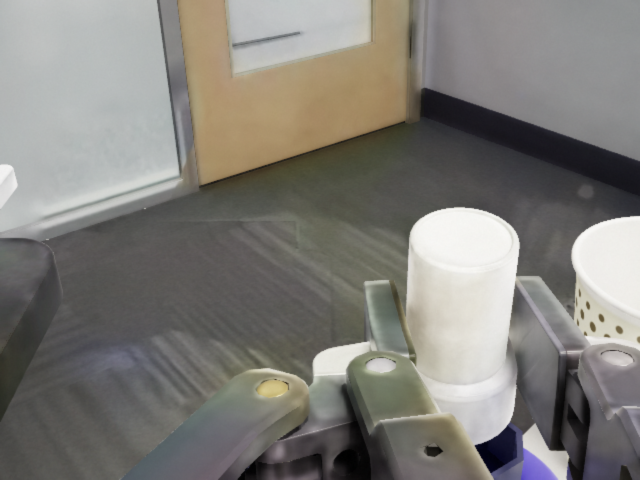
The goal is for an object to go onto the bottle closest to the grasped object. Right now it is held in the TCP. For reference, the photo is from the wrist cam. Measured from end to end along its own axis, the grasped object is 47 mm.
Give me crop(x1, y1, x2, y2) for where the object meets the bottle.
crop(230, 110, 600, 480)
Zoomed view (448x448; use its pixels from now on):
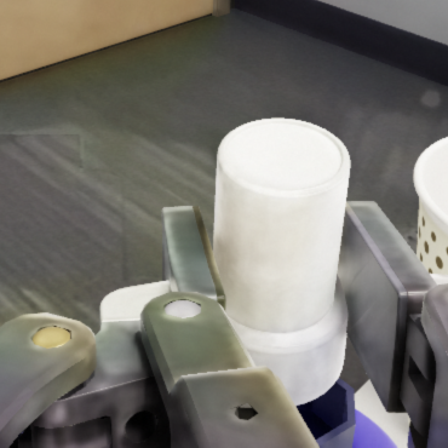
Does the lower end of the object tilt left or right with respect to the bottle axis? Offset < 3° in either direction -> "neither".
neither
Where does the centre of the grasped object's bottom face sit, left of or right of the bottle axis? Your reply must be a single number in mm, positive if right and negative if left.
-6.0
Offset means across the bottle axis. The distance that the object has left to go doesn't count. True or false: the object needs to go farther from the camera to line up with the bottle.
False
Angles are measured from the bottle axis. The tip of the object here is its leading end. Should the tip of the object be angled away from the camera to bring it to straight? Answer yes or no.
no
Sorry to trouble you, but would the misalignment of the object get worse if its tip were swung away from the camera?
Yes
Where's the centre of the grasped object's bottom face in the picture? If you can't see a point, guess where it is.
(266, 348)
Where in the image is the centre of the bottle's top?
(295, 398)
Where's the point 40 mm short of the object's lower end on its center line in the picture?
(281, 186)
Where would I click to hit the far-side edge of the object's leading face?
(272, 296)
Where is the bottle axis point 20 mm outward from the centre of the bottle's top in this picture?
(303, 315)
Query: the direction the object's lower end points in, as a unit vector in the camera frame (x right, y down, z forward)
[0.04, 0.80, 0.59]
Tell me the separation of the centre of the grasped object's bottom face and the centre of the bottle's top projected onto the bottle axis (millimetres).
4.3 mm
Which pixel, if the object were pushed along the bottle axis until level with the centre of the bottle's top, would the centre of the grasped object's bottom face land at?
(265, 365)
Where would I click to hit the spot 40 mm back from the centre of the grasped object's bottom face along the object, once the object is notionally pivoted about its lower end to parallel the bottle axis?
(280, 170)
